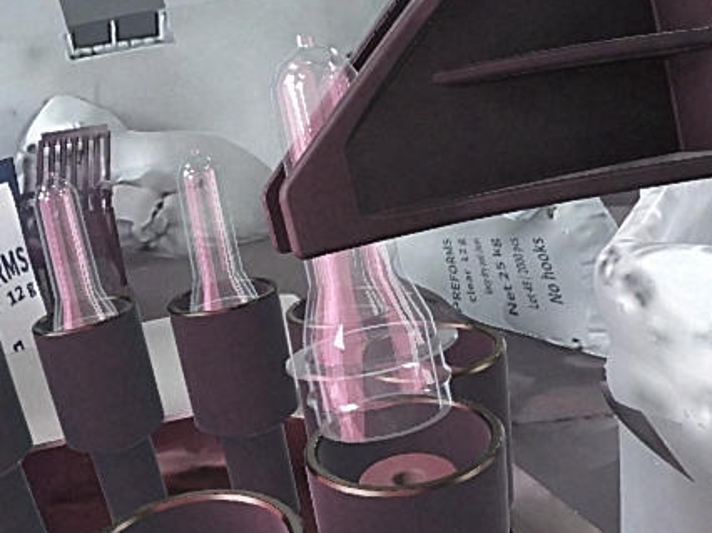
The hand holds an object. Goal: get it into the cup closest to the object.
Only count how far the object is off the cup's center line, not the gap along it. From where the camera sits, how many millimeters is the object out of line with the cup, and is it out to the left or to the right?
2.8 mm, to the left
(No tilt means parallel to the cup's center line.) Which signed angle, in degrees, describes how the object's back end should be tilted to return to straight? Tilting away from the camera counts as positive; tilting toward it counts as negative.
-7°
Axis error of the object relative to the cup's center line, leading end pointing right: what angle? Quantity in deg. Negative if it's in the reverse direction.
4
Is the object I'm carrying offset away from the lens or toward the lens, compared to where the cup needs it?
It's offset toward the lens.
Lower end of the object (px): (385, 414)
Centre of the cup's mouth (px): (403, 437)
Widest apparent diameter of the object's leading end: 135 px
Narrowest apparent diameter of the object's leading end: 45 px
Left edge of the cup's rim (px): (315, 449)
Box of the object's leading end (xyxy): [319, 390, 451, 442]
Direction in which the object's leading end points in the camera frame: [0.20, 0.93, 0.30]
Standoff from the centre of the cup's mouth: 6.4 mm
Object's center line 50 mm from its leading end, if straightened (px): (347, 144)
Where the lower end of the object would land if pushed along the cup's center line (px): (389, 444)
